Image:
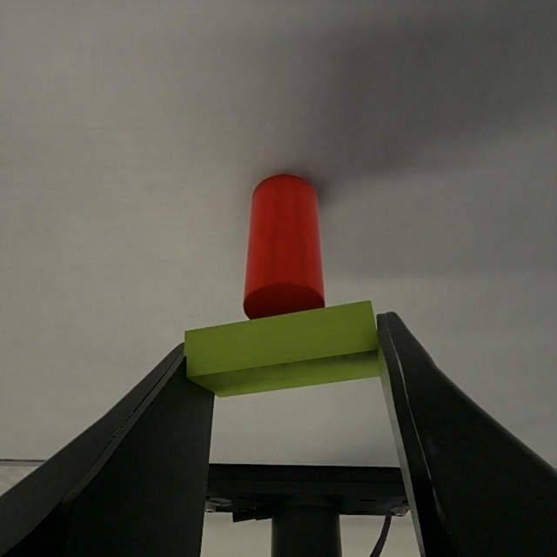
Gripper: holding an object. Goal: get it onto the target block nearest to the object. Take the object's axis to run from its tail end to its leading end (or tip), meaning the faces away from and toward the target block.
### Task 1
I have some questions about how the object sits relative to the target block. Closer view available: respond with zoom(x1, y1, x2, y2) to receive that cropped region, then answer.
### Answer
zoom(150, 220, 420, 490)
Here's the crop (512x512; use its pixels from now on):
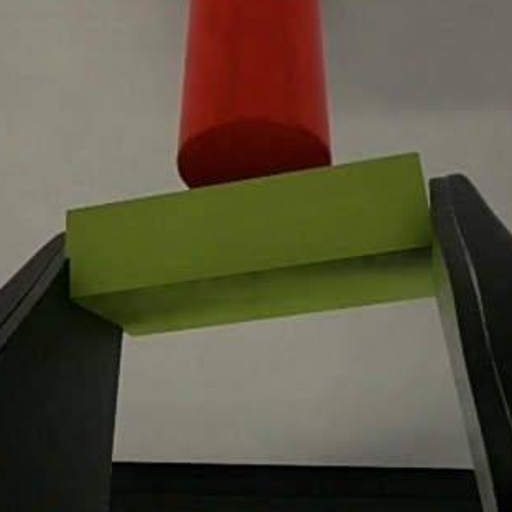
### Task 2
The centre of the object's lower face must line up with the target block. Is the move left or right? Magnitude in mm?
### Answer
Left, 0.4 mm
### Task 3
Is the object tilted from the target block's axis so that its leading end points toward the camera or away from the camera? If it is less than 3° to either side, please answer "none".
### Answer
Toward
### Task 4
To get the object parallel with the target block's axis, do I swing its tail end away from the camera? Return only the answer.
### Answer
No
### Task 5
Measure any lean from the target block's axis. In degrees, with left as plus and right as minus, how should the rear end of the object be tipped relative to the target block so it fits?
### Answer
+4°
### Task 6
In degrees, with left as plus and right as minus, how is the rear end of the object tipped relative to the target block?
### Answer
-4°
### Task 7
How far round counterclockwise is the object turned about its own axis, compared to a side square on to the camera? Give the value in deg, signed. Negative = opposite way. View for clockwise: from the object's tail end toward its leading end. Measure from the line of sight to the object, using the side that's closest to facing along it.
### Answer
12
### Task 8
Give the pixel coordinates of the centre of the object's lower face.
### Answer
[256, 211]
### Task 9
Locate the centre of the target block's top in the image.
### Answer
[254, 168]
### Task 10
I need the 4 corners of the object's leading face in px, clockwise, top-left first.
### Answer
[65, 209], [418, 149], [429, 214], [131, 259]
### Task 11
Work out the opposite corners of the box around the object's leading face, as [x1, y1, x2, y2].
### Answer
[65, 149, 429, 259]
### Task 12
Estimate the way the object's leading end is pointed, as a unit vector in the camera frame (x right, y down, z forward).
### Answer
[-0.07, -0.88, 0.47]
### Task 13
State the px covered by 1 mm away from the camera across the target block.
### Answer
3.9
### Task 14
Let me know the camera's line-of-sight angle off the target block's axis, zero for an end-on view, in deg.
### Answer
53°
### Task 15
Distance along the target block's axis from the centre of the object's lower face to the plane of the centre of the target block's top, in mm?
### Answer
8.3 mm
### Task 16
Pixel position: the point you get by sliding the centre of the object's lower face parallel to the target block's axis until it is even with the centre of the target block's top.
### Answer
[256, 167]
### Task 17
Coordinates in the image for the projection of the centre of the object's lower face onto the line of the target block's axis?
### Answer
[253, 212]
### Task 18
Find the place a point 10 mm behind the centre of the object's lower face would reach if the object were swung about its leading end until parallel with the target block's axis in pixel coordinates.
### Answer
[256, 270]
